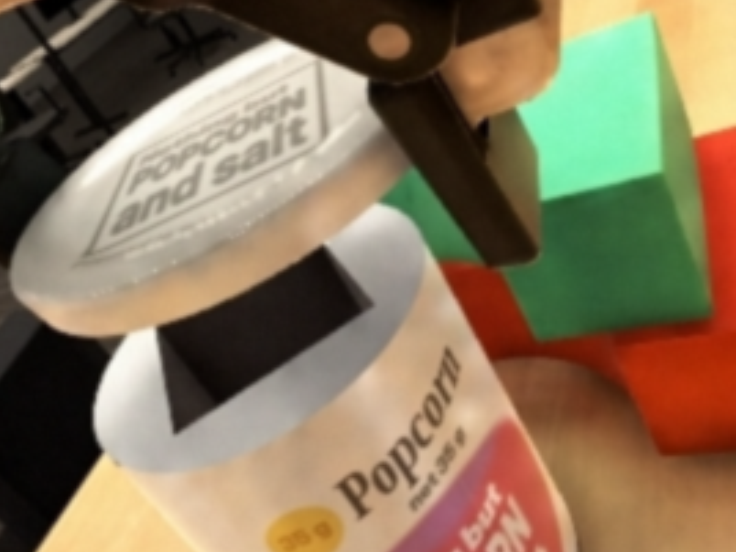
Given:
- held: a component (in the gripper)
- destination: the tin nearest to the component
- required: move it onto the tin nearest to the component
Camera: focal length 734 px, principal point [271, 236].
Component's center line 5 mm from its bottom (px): [220, 144]
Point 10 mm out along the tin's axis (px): [223, 279]
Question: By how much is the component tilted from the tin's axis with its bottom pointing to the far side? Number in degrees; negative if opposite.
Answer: 1
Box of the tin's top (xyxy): [93, 199, 425, 473]
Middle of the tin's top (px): [249, 316]
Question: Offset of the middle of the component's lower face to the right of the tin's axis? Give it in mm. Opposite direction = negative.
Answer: 13.0
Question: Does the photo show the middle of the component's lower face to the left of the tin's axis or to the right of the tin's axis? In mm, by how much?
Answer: Right, 13.0 mm
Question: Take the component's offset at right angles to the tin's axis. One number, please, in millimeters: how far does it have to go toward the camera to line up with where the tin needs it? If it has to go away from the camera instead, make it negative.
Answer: -11.9 mm
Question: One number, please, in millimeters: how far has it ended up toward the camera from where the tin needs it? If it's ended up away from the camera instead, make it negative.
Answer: +11.9 mm
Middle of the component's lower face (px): [235, 169]
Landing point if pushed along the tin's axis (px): [323, 303]
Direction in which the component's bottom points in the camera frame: [0.48, 0.76, 0.44]
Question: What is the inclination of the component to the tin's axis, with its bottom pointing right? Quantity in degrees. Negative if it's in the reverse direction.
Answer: -1
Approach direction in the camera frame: [0.50, 0.76, 0.41]
